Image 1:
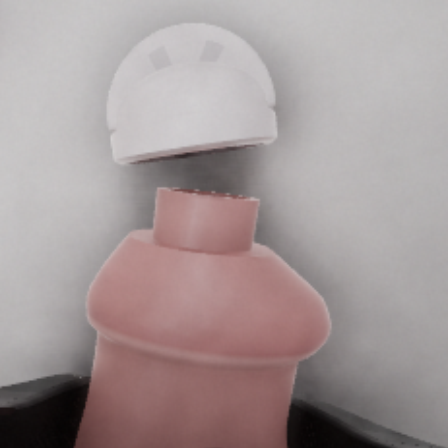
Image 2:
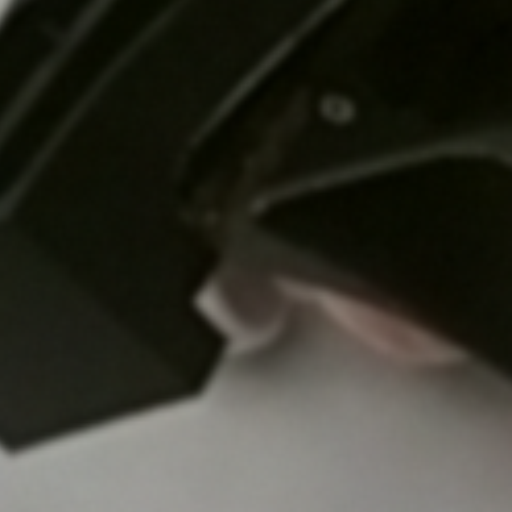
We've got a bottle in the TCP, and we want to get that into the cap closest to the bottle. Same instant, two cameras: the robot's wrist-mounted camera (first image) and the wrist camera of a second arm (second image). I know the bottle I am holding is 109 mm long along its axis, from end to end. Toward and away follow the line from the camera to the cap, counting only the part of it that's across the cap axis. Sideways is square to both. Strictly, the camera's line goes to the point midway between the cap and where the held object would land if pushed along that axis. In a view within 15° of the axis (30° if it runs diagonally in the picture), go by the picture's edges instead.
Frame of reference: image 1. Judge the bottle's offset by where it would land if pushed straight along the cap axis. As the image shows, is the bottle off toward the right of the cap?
Yes
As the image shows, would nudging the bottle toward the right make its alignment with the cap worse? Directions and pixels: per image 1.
Yes
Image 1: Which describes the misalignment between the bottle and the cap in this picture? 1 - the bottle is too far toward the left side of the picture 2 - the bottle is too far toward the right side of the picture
2
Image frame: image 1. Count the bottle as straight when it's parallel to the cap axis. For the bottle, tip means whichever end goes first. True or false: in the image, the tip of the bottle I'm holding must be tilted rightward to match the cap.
False
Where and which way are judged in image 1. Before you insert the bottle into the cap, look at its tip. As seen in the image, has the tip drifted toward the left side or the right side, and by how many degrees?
The right side, 14 degrees
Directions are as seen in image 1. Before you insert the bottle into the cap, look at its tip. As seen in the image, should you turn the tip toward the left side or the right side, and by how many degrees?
The left side, 14 degrees
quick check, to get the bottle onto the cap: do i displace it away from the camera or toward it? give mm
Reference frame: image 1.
toward the camera, 1 mm
